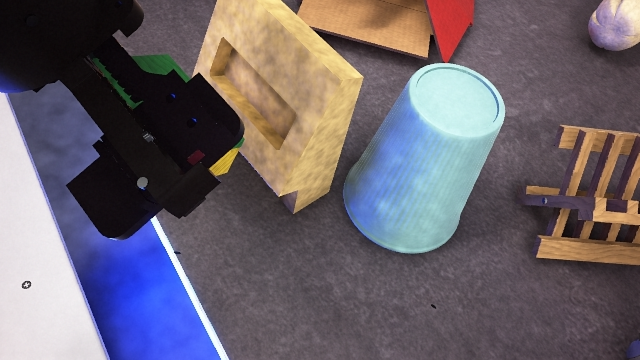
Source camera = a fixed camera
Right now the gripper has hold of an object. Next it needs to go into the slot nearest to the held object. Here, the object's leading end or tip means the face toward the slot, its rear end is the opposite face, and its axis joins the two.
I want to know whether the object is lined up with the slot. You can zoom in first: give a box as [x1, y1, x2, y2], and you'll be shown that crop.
[130, 0, 360, 230]
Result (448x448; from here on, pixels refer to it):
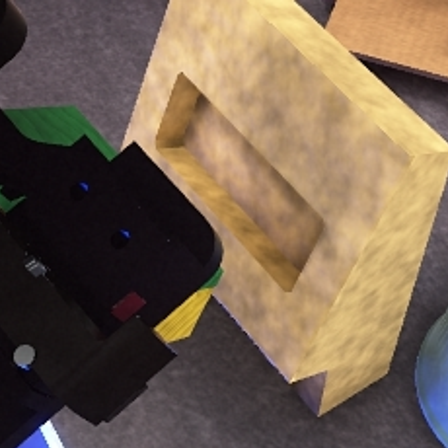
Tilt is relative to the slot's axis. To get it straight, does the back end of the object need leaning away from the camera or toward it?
Away from the camera
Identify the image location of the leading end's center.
x=133, y=218
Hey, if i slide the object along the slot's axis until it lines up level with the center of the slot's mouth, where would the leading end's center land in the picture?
x=223, y=205
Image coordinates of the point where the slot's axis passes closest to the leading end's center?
x=142, y=193
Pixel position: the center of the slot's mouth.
x=233, y=181
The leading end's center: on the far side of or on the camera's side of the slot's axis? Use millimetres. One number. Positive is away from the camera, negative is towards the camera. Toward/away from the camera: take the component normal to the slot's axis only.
6
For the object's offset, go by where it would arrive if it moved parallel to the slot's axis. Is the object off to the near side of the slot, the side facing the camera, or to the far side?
far
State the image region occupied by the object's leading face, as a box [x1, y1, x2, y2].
[50, 102, 228, 338]
